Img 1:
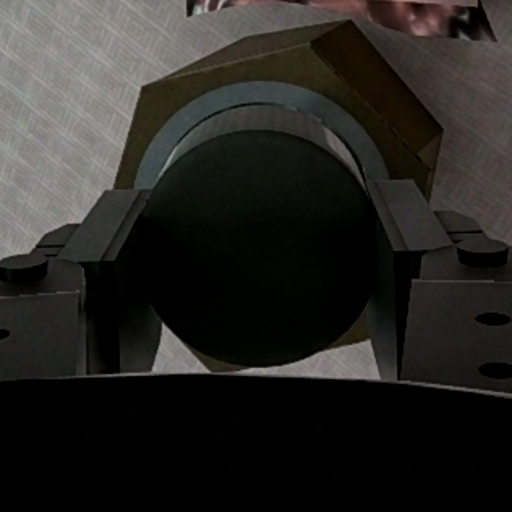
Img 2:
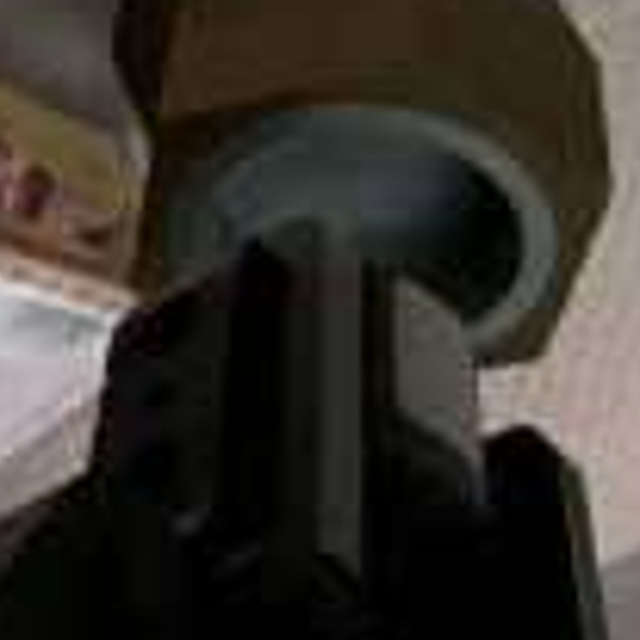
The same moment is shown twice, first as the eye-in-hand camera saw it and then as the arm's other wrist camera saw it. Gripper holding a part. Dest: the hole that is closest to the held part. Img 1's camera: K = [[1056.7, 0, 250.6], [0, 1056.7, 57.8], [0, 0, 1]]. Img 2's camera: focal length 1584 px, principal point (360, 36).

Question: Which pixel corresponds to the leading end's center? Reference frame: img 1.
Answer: (261, 207)
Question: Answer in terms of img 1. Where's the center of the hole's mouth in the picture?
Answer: (262, 212)
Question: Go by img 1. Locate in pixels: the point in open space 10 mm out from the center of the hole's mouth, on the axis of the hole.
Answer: (259, 224)
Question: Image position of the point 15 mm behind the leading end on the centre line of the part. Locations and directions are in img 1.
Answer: (259, 235)
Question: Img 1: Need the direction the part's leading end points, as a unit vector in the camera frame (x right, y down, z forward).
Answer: [0.03, -0.10, 0.99]
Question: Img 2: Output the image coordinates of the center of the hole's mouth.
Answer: (361, 247)
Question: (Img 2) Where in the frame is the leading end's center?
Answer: (326, 365)
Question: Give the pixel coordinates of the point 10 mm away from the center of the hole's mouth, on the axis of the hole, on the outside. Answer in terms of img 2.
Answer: (357, 317)
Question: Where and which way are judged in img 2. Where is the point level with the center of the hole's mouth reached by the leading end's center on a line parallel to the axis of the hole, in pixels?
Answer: (334, 257)
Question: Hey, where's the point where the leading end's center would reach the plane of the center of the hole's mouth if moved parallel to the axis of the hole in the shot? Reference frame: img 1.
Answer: (264, 191)
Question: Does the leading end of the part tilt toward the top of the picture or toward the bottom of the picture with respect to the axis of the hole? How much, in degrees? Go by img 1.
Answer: 4° up
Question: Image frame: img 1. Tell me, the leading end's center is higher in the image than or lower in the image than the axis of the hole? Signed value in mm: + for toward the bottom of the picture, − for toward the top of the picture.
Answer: -3
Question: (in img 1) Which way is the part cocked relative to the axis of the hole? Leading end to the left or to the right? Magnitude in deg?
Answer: 1° left
